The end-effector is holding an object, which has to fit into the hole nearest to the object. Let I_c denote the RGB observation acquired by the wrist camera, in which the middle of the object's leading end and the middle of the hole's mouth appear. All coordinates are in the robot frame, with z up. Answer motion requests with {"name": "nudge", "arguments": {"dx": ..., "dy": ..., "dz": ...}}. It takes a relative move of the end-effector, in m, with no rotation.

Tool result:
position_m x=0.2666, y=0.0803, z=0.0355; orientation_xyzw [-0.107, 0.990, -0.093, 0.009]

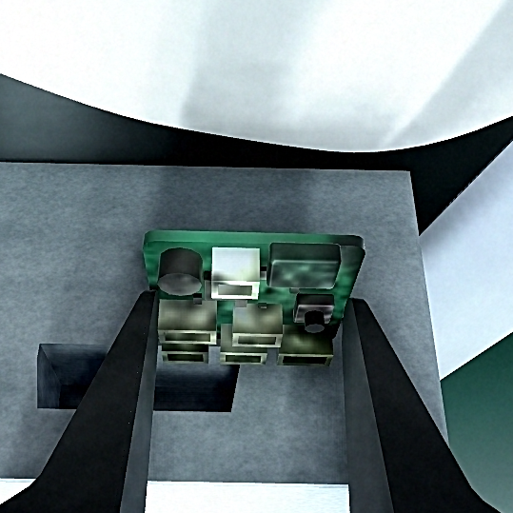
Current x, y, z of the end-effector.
x=0.2666, y=0.0803, z=0.0355

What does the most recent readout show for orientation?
[-0.107, 0.990, -0.093, 0.009]
